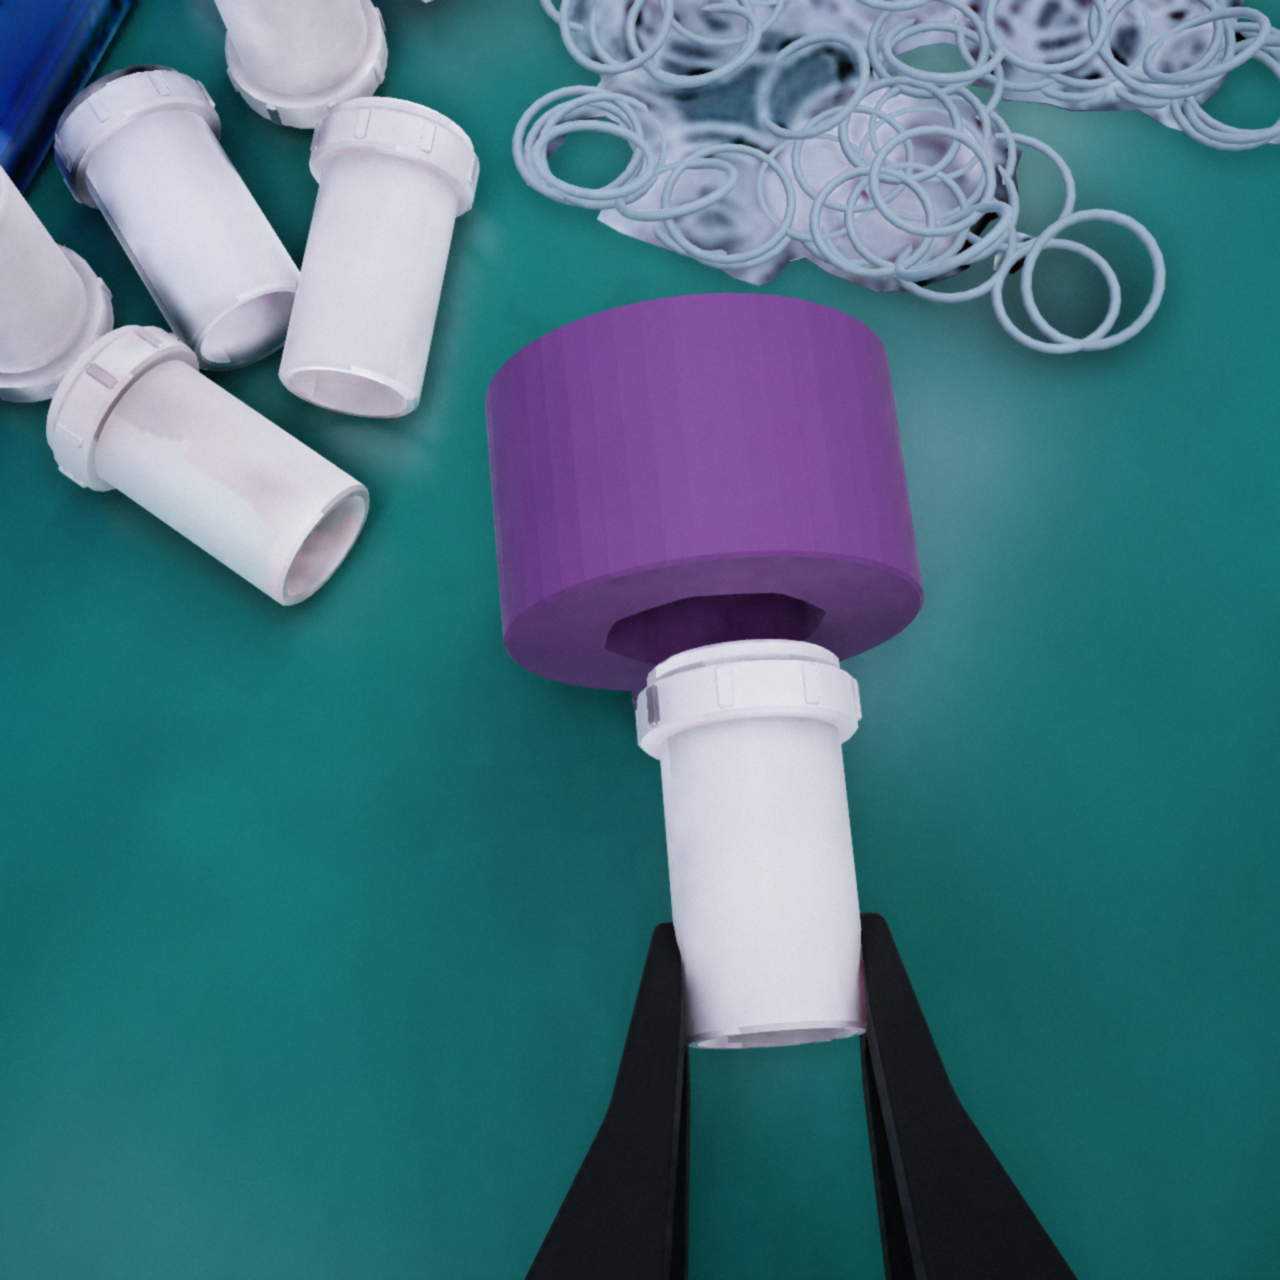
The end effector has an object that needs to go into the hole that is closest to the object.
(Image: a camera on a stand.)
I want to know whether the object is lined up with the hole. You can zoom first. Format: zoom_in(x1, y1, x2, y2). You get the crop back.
zoom_in(310, 330, 1060, 1080)
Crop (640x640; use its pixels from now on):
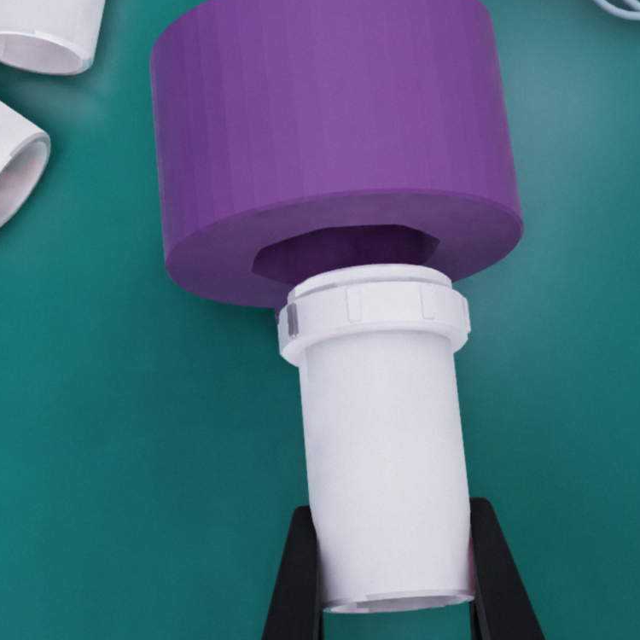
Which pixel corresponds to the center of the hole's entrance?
(344, 256)
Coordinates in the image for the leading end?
(369, 288)
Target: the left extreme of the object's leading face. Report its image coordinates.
(287, 295)
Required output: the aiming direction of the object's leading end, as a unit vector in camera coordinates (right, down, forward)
[-0.07, -0.95, 0.31]
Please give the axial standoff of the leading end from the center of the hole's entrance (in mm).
7.0
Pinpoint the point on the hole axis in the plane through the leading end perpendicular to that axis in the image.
(349, 297)
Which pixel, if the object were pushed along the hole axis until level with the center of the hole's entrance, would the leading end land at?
(364, 246)
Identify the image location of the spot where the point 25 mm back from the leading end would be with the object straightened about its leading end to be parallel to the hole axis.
(387, 439)
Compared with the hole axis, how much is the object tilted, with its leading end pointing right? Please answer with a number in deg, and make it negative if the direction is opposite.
1
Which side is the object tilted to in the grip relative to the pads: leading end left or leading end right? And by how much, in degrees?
2 degrees left
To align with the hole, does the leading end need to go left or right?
left
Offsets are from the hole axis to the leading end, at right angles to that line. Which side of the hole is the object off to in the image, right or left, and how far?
Right, 3.4 mm
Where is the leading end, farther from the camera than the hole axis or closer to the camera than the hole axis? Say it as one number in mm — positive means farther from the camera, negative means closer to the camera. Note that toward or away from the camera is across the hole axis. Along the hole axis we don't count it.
-3.9
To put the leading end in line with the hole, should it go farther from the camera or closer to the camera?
farther
